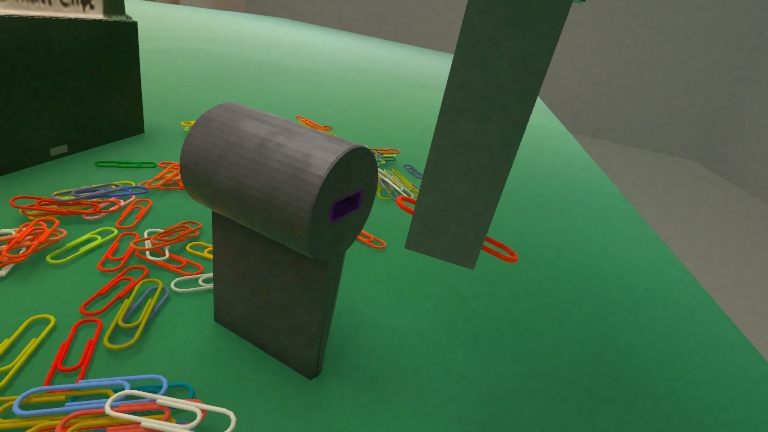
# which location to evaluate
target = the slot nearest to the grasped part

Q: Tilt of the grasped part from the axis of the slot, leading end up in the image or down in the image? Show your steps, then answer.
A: Leading end at [395, 198]
20 mm back along its center line: [483, 241]
If it were straight, that would be at [488, 233]
The difference has a component of 8.5 px down in the image
At about 5.11 px/mm, that's 8.5 / 5.11 = 1.7 mm
Its tail end leans asin(1.7 / 20) = 5° that way, so its leading end points up in the image
Answer: up
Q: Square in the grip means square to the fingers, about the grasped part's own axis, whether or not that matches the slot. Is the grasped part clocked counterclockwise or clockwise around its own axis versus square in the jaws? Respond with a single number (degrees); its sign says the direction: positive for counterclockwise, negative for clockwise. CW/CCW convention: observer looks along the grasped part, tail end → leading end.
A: -7
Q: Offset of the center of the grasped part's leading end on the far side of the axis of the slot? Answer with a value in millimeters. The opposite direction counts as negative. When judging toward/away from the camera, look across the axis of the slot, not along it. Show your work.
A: Leading end at [395, 198], slot at [346, 205]
Gap along the axis ≈ 13.6 mm
Pushed straight in, it lands at [341, 177]
Its miss has a component of 15.7 px toward the camera
Scale that way ≈ 2.08 px/mm
Offset = 15.7 / 2.08 = 7.5 mm
Answer: -7.5
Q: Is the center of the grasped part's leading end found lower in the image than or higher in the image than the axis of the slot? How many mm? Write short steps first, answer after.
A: Leading end at [395, 198], slot at [346, 205]
Gap along the axis ≈ 13.6 mm
Pushed straight in, it lands at [341, 177]
Its miss has a component of 24.1 px up in the image
Scale that way ≈ 4.42 px/mm
Offset = 24.1 / 4.42 = 5.5 mm
Answer: higher, 5.5 mm
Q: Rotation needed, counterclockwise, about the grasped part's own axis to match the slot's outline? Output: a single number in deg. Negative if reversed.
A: +6
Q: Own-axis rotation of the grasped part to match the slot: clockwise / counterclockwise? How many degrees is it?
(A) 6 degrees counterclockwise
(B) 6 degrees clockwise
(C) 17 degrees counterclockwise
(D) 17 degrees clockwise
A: A
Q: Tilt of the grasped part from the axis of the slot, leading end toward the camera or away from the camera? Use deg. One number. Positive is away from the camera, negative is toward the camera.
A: -18
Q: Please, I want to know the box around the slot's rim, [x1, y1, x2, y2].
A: [331, 191, 360, 220]
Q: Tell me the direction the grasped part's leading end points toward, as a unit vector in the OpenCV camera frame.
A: [-0.89, -0.44, 0.06]
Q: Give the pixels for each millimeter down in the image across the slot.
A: 4.3
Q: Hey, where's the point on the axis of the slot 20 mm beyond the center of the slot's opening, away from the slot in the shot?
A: [423, 236]
